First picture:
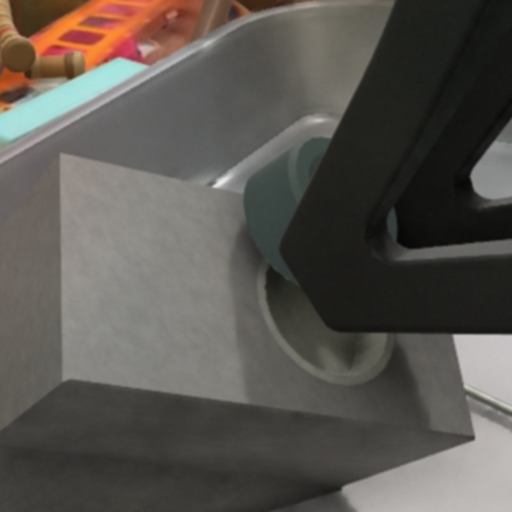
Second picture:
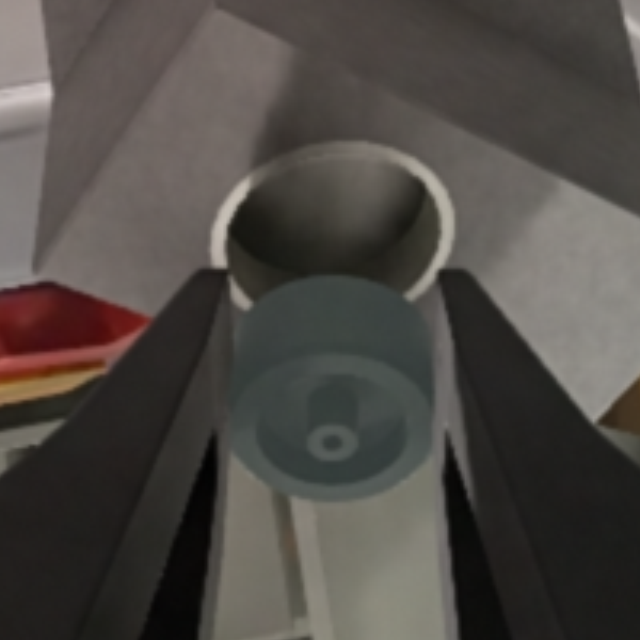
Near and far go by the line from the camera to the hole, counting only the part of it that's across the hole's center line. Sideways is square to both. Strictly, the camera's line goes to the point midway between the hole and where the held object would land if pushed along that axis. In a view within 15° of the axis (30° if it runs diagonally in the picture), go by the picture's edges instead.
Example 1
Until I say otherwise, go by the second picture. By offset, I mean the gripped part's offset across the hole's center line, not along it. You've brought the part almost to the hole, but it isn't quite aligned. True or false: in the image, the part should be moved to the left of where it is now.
False
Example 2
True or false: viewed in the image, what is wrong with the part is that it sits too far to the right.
False
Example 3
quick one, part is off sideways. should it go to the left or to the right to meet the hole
to the right
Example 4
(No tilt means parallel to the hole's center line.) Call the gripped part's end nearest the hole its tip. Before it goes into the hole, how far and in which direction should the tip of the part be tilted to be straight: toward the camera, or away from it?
4° toward the camera
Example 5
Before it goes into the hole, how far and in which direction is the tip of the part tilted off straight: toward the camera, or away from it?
4° away from the camera
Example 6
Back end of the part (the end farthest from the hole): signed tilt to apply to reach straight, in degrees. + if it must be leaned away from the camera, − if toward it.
4°
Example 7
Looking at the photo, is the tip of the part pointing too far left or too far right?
It's pointing too far right.
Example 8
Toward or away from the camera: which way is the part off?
Away from the camera
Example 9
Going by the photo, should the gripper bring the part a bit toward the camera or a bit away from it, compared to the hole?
A bit toward the camera, 12.1 mm.
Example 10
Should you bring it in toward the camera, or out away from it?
In toward the camera
